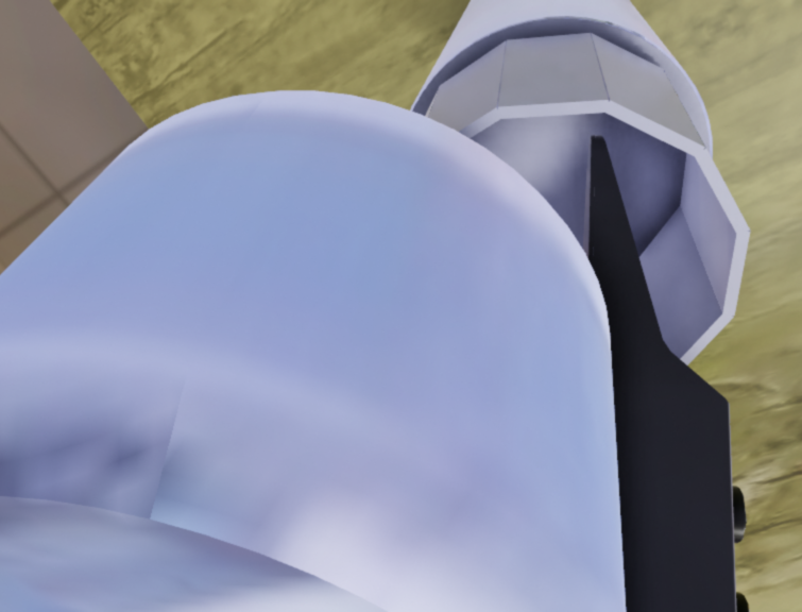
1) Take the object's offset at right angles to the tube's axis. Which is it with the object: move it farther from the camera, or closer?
Move it farther from the camera, 4.3 mm.

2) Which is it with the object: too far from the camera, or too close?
Too close to the camera, 4.3 mm.

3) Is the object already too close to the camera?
Yes

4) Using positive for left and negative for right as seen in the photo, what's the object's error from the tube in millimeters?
+22.3 mm

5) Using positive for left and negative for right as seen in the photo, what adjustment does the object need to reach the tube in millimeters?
-22.3 mm

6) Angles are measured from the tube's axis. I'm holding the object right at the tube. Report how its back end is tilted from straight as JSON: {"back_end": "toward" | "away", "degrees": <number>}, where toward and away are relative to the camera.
{"back_end": "away", "degrees": 7}

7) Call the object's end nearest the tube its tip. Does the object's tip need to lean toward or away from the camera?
It needs to lean away from the camera.

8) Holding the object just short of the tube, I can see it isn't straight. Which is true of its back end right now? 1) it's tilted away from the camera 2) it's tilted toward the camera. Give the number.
1
